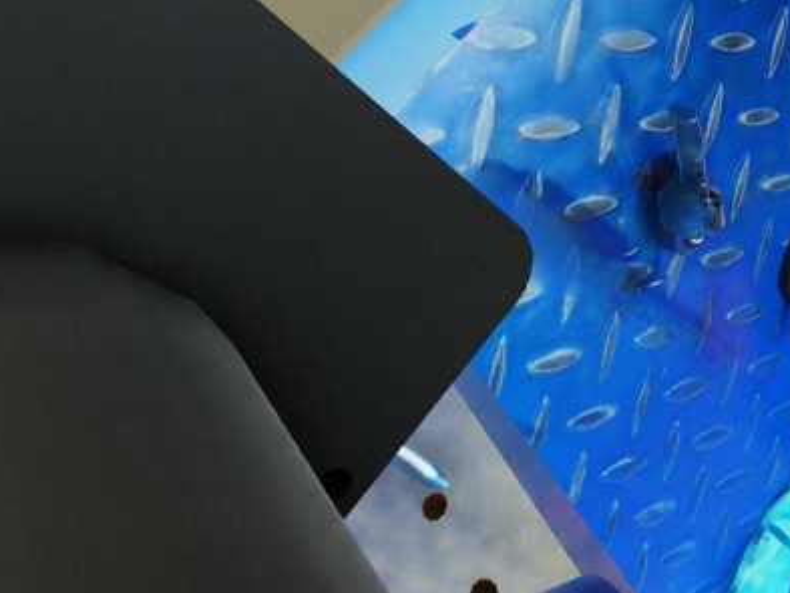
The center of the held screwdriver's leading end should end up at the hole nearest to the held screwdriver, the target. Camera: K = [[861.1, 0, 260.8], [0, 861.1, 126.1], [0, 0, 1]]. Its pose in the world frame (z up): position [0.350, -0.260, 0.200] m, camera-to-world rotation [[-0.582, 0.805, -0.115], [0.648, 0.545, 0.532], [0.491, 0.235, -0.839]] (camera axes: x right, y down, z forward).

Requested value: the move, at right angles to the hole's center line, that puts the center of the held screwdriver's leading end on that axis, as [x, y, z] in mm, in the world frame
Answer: [6.4, 0.0, -2.9]
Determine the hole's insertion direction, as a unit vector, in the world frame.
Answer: [0.00, 1.00, 0.00]
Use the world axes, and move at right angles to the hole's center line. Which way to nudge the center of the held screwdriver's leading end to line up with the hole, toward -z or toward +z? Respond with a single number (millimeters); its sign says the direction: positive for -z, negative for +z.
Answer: +2.9
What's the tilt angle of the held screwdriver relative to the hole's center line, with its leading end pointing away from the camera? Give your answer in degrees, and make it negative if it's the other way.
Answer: -10.4
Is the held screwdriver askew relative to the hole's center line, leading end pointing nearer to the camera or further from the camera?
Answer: nearer
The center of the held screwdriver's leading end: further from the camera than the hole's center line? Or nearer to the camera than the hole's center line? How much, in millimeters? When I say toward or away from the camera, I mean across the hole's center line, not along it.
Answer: 3.9 mm nearer
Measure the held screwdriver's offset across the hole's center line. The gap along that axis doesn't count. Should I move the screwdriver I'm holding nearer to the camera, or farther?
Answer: I should move it farther.
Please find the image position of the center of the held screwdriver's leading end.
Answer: (446, 485)
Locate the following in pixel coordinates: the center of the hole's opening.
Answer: (434, 506)
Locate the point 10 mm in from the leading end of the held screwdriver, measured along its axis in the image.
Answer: (419, 468)
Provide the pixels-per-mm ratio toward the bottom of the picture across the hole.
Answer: 4.1
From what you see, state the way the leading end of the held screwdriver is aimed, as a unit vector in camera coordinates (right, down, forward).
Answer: [0.73, 0.57, 0.37]
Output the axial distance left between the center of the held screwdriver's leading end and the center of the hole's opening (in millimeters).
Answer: 4.9
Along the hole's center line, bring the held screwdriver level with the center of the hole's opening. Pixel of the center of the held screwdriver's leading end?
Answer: (456, 491)
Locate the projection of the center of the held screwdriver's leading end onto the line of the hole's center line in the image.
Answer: (424, 500)
